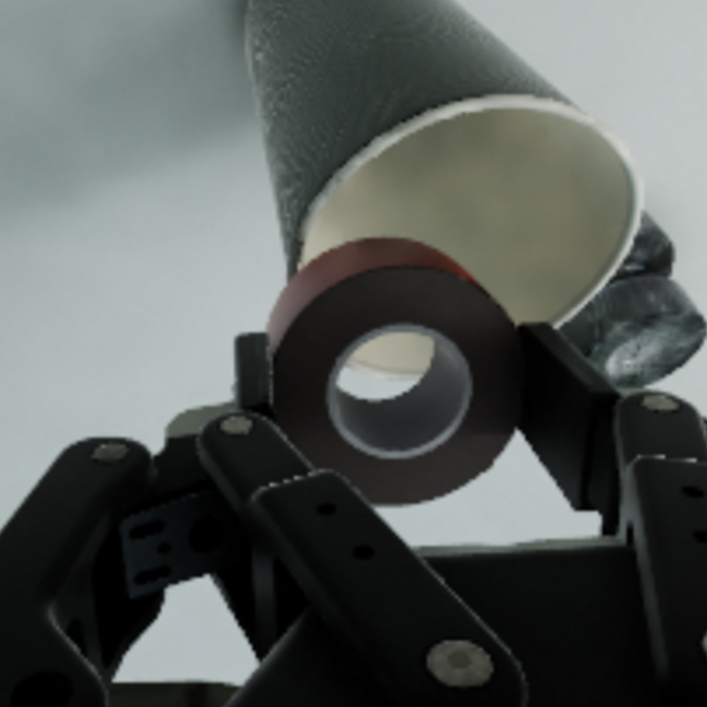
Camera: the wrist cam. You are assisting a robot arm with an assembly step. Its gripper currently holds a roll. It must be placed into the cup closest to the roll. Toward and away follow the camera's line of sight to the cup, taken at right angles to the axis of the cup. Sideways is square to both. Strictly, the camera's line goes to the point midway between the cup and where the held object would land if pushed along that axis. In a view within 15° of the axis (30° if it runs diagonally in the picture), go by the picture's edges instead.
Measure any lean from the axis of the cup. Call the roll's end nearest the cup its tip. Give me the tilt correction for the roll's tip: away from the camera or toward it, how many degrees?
Toward the camera, 27°

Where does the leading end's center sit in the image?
(379, 349)

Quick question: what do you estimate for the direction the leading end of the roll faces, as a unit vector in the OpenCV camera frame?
[-0.03, -0.30, 0.95]

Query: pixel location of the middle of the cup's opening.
(465, 257)

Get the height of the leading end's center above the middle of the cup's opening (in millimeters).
18.0

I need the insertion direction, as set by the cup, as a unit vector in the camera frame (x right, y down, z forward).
[-0.19, -0.68, 0.71]

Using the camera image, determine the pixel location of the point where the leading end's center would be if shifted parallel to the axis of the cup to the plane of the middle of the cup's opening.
(357, 296)

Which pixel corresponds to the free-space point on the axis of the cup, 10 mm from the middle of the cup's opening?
(480, 284)
